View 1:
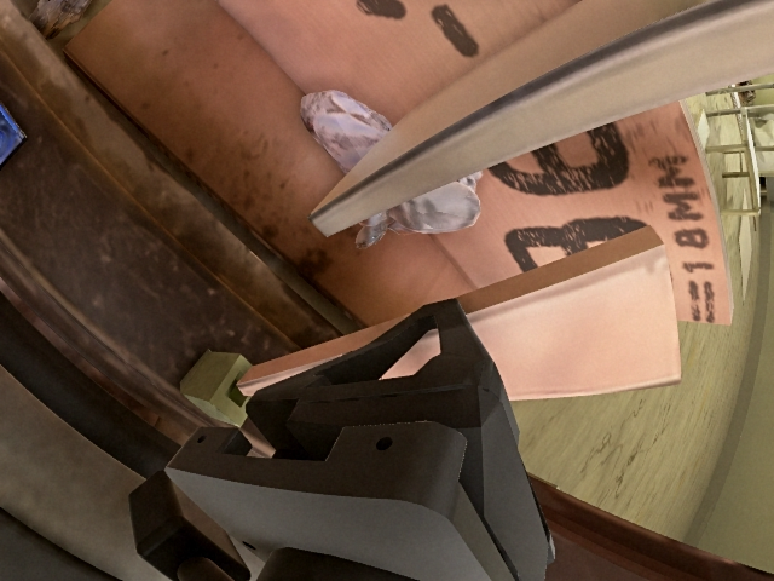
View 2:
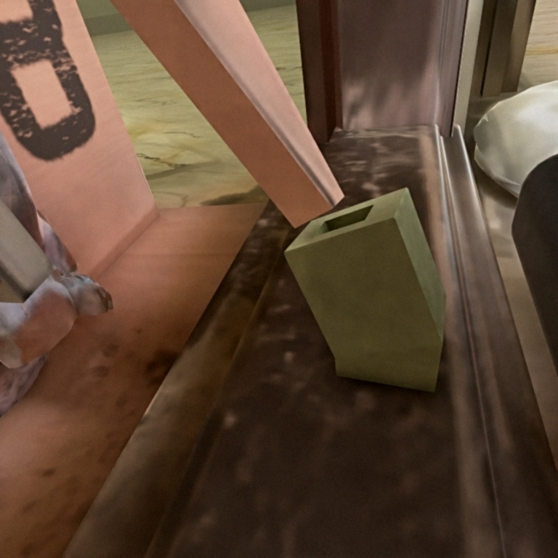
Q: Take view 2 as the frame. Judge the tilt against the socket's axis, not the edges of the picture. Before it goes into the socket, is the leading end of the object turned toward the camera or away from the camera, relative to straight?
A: toward

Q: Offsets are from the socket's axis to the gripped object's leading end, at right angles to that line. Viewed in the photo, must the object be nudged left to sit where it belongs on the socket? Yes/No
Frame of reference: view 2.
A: No

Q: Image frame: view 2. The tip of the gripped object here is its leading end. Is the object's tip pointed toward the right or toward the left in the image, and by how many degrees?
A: Toward the right, 9.5°
